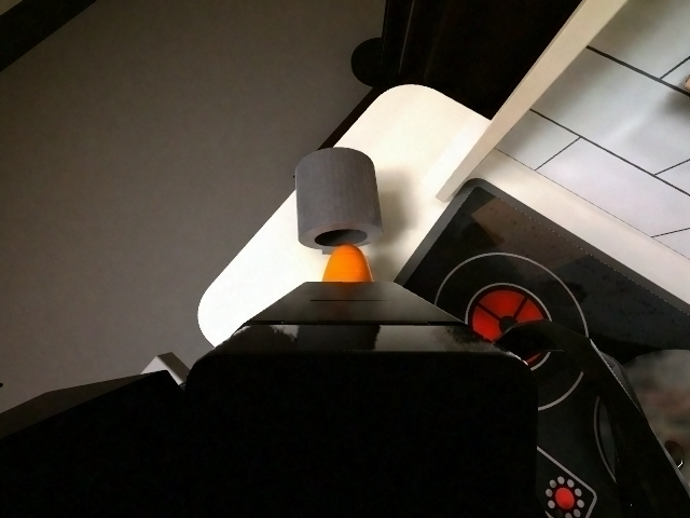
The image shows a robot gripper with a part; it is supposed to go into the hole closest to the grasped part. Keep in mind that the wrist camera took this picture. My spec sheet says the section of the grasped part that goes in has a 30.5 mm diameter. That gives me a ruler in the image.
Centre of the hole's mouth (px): [341, 238]
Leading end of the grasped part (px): [347, 245]
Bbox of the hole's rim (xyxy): [314, 229, 367, 246]
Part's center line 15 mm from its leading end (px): [347, 269]
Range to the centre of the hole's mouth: 13.2 cm
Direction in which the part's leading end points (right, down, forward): [0.01, -0.98, 0.22]
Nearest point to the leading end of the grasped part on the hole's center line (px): [341, 246]
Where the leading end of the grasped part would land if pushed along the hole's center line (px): [347, 237]

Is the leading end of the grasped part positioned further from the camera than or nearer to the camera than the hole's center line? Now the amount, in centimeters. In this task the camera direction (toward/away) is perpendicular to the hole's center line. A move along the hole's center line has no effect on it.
Nearer, 0.17 cm

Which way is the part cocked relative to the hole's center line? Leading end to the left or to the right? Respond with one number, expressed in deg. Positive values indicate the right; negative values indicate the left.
6

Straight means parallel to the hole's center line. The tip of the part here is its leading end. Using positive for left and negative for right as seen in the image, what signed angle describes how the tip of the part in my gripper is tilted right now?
-6°
